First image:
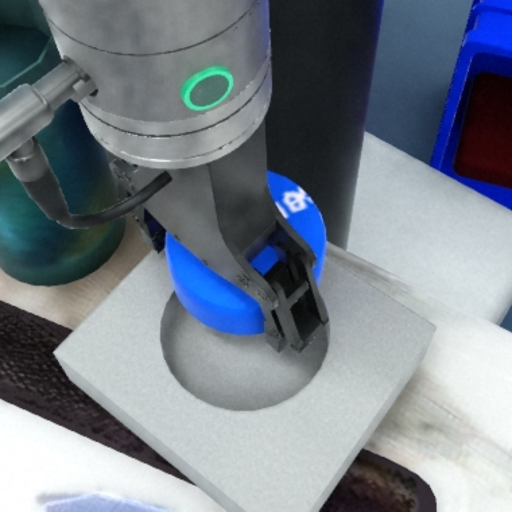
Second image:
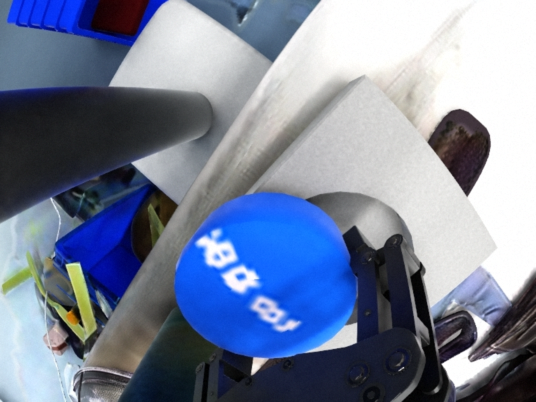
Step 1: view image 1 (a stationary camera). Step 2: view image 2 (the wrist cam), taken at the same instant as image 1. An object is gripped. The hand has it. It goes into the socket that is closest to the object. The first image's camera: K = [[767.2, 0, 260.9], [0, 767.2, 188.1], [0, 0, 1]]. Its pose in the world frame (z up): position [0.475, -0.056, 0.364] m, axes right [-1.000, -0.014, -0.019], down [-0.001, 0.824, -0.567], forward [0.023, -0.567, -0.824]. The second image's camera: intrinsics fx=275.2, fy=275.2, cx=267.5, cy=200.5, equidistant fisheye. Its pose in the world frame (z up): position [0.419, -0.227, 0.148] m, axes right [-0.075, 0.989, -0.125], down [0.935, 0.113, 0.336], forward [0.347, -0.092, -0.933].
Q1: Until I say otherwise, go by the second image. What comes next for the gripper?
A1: Tilt the object's back end 4° to the left, pivoting on its leading end. Shift the object 32.2 mm to the right and 3.6 mm further from the camera. Then guide it straight in.
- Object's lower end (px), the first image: (246, 262)
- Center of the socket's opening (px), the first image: (244, 327)
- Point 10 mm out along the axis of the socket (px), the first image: (244, 318)
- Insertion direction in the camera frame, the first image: [0.02, 0.57, 0.82]
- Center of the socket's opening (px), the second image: (336, 269)
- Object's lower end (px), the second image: (268, 266)
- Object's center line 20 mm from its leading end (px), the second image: (265, 294)
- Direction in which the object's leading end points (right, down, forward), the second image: [0.06, -0.35, 0.93]
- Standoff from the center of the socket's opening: 3.6 mm
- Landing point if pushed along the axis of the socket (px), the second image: (269, 262)
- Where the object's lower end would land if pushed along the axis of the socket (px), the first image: (246, 265)
